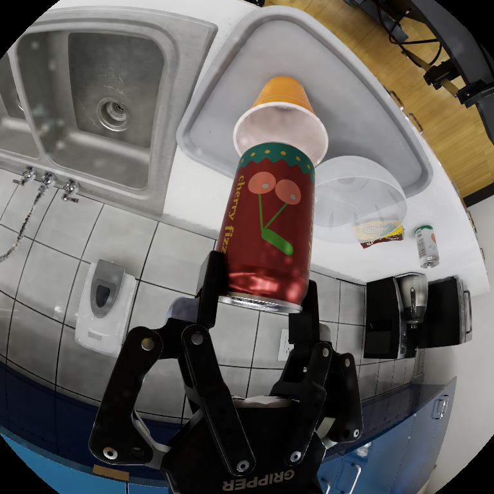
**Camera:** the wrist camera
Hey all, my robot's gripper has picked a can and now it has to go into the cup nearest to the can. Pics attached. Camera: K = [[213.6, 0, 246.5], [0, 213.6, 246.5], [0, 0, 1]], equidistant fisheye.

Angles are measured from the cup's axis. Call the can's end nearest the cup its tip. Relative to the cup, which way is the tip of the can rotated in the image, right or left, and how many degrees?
Right, 2 degrees
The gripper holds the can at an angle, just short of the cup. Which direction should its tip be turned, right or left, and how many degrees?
Left, 2 degrees
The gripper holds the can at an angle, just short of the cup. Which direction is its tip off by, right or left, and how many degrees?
Right, 2 degrees
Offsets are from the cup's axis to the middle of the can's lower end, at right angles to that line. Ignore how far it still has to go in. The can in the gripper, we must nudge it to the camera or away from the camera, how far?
Away from the camera, 16.2 mm.
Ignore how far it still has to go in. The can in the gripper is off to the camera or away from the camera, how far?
To the camera, 16.2 mm.
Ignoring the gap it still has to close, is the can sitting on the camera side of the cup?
Yes
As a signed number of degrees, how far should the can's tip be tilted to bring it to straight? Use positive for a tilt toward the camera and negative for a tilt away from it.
-3°
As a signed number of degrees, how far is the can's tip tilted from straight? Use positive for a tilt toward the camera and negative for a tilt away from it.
+3°
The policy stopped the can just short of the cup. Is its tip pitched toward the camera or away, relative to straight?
Its tip is pitched toward the camera.
